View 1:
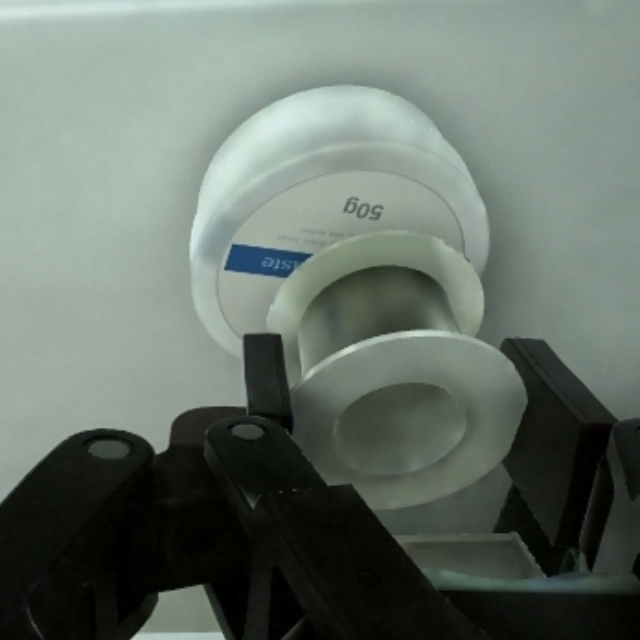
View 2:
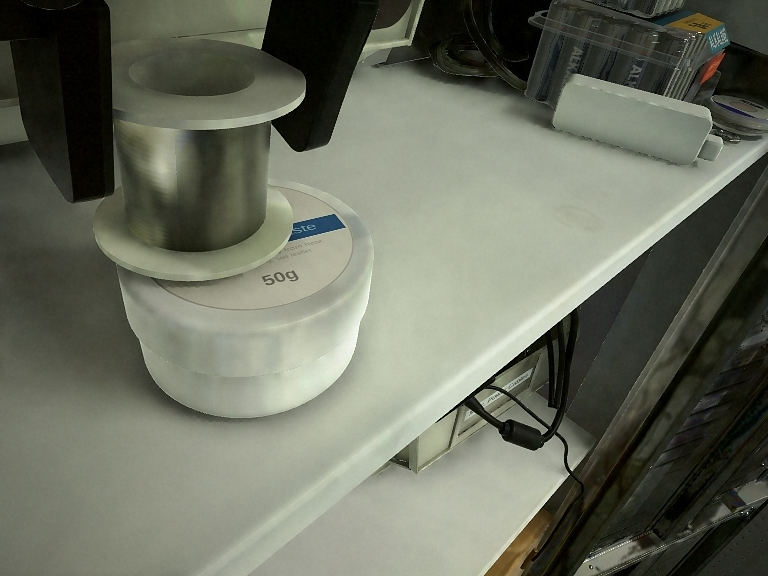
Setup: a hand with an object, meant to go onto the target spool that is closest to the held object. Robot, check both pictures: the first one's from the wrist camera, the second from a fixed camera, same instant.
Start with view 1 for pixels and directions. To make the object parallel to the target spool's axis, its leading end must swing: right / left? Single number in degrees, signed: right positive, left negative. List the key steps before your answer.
Leading end at (372, 320)
30 mm back along its center line: (395, 424)
If it were straight, that would be at (397, 424)
The difference has a component of 1.6 px left
At about 5.73 px/mm, that's 1.6 / 5.73 = 0.3 mm
Its rear end leans asin(0.3 / 30) = 1° that way, so its leading end points right
Answer: -1

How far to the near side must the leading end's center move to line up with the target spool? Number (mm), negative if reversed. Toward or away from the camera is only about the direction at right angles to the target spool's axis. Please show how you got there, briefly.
View 1: leading end at (372, 320), target spool at (337, 276)
View 2: leading end at (198, 219), target spool at (252, 238)
Let g be the gap along the axis, d the offset away from view 1's camera, and s the offset to the right in view 1
s ≈ 4.7 mm
In view 1 it looks 10.4 mm out along the axis: 0.59 g + 0.81 d - 0.02 s = 10.4
In view 2 it looks 3.9 mm out along the axis: 0.83 g + 0.36 d - 0.43 s = 3.9
Solving: g = 2.2 mm, d = 11.3 mm
Answer: +11.3

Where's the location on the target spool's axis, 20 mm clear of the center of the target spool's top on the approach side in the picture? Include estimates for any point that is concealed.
(351, 339)

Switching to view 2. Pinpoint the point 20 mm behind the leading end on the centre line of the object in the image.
(193, 135)

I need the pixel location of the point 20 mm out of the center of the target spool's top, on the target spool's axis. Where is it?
(252, 156)

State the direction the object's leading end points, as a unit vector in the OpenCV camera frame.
[-0.15, 0.78, 0.61]

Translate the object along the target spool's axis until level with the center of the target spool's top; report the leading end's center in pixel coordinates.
(198, 227)

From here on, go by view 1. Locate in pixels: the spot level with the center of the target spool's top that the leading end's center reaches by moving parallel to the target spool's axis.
(370, 314)

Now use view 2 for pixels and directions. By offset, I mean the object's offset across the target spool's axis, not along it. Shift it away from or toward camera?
Toward
